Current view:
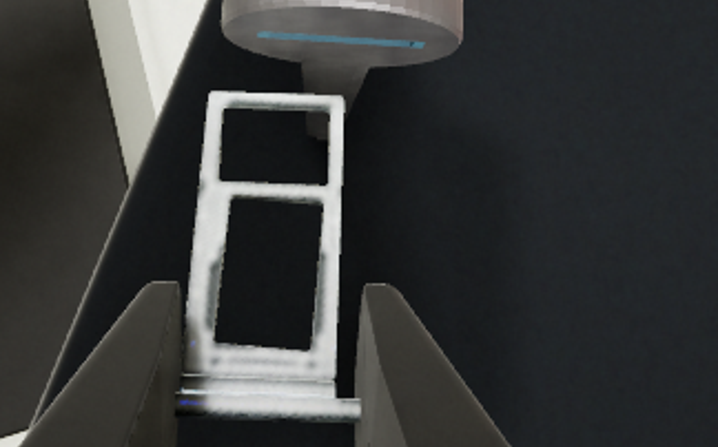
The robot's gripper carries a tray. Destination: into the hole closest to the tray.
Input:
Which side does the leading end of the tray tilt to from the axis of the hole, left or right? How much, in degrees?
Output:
left, 1 degree
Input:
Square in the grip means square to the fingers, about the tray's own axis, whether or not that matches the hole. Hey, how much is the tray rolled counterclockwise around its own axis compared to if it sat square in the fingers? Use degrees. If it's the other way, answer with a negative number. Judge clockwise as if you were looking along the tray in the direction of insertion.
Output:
0
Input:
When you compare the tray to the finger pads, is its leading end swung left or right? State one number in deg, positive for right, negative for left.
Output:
1
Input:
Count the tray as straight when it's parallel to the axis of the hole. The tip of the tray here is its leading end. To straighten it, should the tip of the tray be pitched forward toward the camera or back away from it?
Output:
The tip should be pitched forward toward the camera.
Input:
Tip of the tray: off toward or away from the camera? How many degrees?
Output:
Away, 8°
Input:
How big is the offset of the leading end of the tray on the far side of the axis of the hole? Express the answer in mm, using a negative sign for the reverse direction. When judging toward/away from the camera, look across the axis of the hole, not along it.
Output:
1
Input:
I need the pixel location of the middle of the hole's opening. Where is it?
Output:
x=341, y=39
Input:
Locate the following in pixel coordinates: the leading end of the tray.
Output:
x=276, y=93
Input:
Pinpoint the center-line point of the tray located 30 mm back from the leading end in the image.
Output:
x=260, y=389
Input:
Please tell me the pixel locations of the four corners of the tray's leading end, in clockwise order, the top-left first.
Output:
x=208, y=88, x=344, y=95, x=343, y=98, x=209, y=92
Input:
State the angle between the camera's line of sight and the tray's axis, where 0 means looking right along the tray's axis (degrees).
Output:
71 degrees
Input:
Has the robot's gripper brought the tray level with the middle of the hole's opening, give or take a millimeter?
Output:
no
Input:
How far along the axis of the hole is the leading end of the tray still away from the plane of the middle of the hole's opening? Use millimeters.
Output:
6 mm
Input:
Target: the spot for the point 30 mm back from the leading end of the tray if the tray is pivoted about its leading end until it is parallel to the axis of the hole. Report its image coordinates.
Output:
x=254, y=389
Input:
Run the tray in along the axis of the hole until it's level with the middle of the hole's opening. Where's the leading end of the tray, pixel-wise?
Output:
x=281, y=38
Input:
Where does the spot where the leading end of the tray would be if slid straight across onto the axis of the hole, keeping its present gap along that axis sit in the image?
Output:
x=337, y=95
